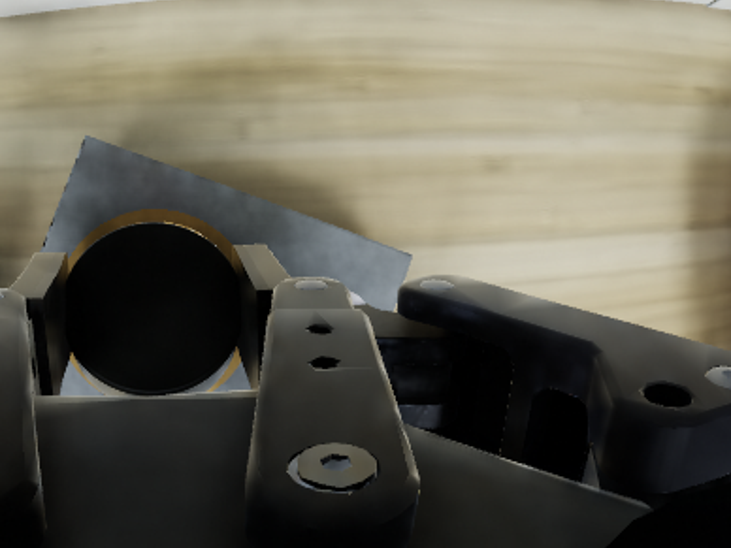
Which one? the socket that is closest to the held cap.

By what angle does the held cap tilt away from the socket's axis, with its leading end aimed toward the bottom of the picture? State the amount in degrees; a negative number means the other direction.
+22
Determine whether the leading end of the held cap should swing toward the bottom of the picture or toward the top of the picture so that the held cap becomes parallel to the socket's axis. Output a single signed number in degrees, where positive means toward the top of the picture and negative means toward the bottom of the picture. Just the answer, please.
+22
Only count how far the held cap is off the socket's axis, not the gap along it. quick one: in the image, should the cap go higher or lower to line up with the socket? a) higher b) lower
a
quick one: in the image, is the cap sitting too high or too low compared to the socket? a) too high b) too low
b
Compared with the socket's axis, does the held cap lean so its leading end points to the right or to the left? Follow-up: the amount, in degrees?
left, 4°
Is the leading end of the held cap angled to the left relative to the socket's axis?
yes
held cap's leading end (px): [153, 325]
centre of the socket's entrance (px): [154, 310]
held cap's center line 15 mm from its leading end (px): [152, 306]
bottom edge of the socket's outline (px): [154, 397]
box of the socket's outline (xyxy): [67, 222, 243, 396]
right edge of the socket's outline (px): [243, 309]
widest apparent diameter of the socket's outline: 177 px
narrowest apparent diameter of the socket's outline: 174 px
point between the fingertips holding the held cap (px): [152, 293]
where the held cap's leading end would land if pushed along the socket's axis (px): [157, 321]
